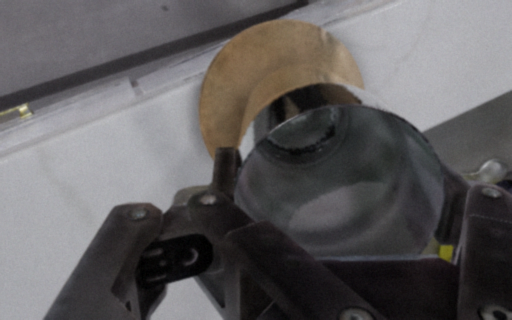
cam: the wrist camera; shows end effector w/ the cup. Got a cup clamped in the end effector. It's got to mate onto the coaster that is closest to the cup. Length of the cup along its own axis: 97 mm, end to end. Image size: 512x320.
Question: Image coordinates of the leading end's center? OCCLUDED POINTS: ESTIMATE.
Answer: x=297, y=115
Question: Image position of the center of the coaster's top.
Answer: x=288, y=111
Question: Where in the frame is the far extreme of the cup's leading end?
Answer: x=337, y=129
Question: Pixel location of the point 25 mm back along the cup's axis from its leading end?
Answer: x=304, y=130
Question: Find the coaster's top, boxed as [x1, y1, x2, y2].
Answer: [199, 19, 366, 197]
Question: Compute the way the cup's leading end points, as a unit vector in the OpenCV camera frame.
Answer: [-0.04, -0.38, 0.93]
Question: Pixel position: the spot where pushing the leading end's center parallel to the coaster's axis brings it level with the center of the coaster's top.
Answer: x=289, y=113
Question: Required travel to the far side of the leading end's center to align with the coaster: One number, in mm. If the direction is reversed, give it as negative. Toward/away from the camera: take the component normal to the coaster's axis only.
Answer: -0.9
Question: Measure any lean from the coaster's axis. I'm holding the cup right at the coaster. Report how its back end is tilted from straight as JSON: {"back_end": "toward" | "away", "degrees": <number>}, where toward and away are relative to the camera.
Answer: {"back_end": "toward", "degrees": 11}
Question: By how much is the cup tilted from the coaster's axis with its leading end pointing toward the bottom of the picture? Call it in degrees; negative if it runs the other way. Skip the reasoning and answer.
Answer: -13
